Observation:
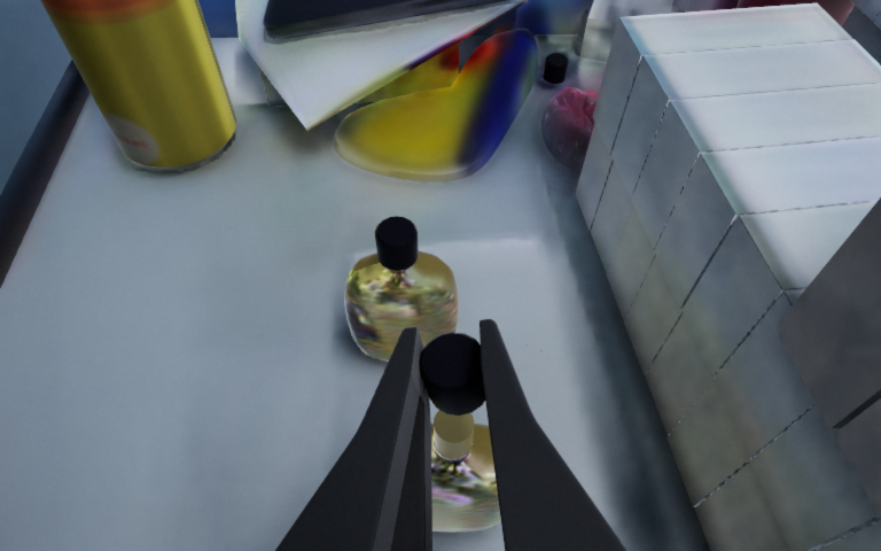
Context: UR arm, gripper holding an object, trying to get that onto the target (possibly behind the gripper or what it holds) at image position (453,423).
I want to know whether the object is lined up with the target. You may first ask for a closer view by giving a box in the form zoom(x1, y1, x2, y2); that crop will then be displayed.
zoom(340, 320, 520, 500)
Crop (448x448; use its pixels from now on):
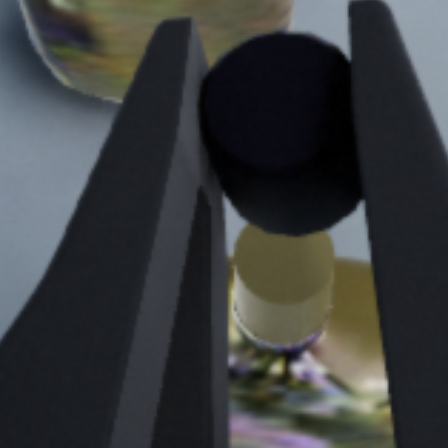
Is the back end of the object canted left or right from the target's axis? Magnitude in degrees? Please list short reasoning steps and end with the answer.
Bottom at (297, 163)
10 mm back along its center line: (283, 117)
If it were straight, that would be at (299, 112)
The difference has a component of 15.8 px left
At about 11.04 px/mm, that's 15.8 / 11.04 = 1.4 mm
Its back end leans asin(1.4 / 10) = 8° that way, so its bottom points right
Answer: Left, 8 degrees
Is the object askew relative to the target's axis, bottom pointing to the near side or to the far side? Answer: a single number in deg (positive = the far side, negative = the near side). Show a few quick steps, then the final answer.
Bottom at (297, 163)
10 mm back along its center line: (283, 117)
If it were straight, that would be at (299, 112)
The difference has a component of 5.4 px to the near side
At about 9.75 px/mm, that's 5.4 / 9.75 = 0.6 mm
Its back end leans asin(0.6 / 10) = 3° that way, so its bottom points to the far side
Answer: 3
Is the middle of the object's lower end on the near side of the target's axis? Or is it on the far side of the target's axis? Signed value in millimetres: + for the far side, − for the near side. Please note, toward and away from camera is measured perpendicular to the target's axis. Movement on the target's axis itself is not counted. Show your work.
Bottom at (297, 163), target at (284, 255)
Gap along the axis ≈ 29.5 mm
Pushed straight on, it lands at (290, 286)
Its miss has a component of 30.1 px to the near side
Scale that way ≈ 8.43 px/mm
Offset = 30.1 / 8.43 = 3.6 mm
Answer: -3.6
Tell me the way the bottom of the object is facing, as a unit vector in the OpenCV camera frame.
[0.15, 0.57, 0.81]
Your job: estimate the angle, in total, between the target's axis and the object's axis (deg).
9 degrees
